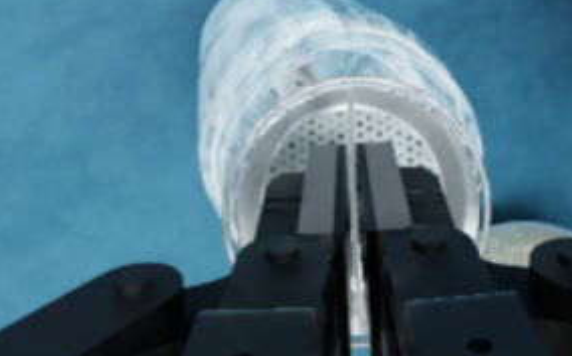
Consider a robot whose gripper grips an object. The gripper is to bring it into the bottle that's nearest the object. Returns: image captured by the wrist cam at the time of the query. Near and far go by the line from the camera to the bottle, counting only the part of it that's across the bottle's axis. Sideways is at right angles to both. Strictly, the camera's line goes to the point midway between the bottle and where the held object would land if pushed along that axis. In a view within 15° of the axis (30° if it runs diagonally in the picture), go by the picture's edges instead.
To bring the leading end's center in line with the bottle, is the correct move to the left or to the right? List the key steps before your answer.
Leading end at (353, 198), bottle at (355, 172)
Gap along the axis ≈ 12.8 mm
Pushed straight in, it lands at (343, 180)
Its miss has a component of 14.0 px to the left
Scale that way ≈ 4.63 px/mm
Offset = 14.0 / 4.63 = 3.0 mm
=> Right

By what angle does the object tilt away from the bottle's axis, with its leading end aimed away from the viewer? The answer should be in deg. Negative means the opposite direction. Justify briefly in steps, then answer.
If it were straight, the object would be seen about 20° from end-on
It's seen about 10° from end-on
Its tail end leans 20 - 10 = 10° toward the viewer, so its leading end points away from the viewer
=> +10

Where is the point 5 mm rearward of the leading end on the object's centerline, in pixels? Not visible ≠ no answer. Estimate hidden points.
(355, 202)

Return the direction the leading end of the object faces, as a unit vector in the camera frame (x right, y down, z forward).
[-0.10, 0.07, 0.99]
